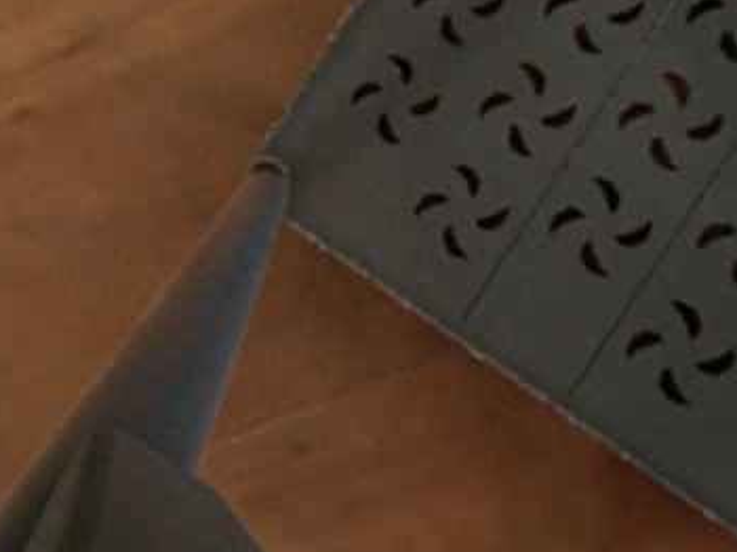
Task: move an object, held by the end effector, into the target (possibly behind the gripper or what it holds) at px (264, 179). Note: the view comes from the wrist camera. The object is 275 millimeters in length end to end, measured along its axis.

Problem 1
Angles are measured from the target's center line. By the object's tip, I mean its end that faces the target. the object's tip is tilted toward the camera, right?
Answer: no

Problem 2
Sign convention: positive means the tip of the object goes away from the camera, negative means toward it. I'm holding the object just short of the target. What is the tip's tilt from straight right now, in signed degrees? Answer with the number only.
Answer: 17

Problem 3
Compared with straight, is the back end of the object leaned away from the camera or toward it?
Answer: Toward the camera

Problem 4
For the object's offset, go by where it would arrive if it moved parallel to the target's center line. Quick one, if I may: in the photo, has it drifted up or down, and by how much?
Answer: Down, 2.7 mm

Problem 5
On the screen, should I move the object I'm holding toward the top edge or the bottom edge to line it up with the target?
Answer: top

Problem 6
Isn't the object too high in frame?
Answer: No

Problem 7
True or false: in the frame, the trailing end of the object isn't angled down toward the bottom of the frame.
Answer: False

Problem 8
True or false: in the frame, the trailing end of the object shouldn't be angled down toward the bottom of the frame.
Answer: True

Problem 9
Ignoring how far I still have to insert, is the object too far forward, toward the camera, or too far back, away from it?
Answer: It's too far forward.

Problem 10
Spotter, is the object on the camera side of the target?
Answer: Yes
